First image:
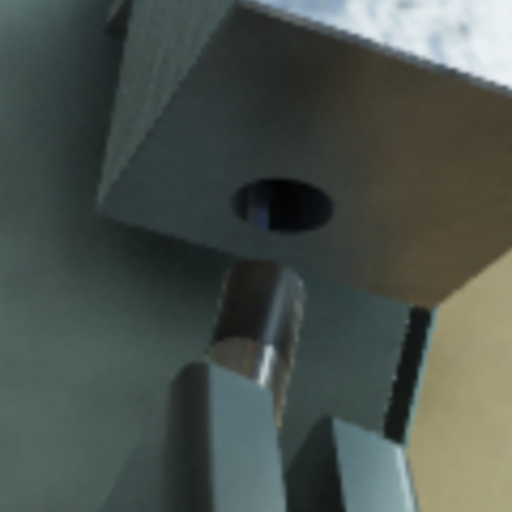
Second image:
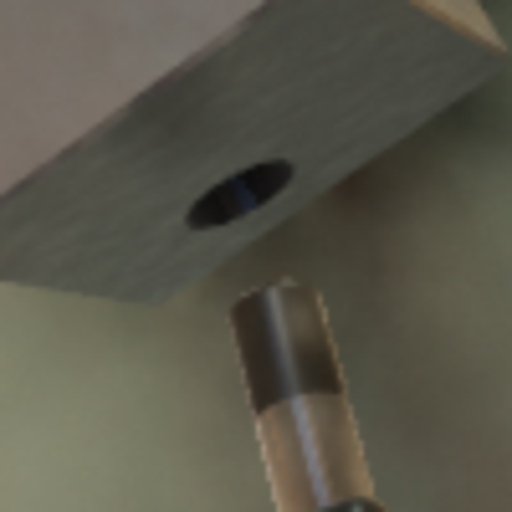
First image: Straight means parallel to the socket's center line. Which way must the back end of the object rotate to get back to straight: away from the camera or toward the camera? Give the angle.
Away from the camera, 12.7°
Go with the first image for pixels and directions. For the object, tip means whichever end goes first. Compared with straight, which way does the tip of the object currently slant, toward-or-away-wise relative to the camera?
Away from the camera
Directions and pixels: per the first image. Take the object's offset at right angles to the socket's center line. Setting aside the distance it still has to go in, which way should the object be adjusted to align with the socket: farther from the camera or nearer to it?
Farther
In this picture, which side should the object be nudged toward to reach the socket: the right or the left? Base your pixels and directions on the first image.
It should be nudged toward the right.
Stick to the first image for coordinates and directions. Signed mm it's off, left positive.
1.1 mm
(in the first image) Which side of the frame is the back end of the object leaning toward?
Left
